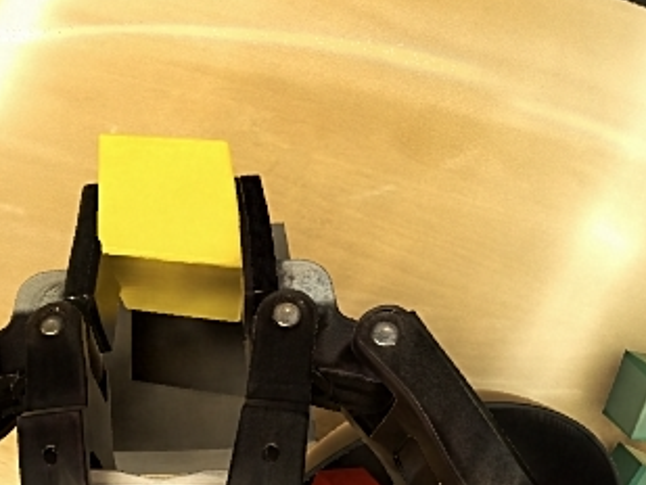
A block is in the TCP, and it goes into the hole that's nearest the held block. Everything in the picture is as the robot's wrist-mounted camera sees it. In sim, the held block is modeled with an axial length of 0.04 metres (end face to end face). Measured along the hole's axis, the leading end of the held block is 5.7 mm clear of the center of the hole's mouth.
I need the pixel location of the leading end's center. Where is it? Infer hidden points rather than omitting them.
(179, 262)
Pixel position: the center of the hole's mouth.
(190, 331)
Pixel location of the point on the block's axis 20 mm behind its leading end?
(173, 231)
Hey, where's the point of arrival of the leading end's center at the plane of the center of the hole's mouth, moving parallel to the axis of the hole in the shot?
(179, 272)
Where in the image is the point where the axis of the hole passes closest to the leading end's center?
(190, 322)
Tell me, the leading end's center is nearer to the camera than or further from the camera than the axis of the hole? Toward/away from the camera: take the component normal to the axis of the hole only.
further
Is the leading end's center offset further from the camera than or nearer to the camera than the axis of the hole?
further
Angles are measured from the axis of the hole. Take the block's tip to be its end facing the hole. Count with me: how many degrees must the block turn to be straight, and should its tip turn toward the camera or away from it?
8 degrees, toward the camera.
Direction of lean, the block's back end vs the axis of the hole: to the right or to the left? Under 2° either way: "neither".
left
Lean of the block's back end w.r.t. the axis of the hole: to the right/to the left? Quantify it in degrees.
left, 5°
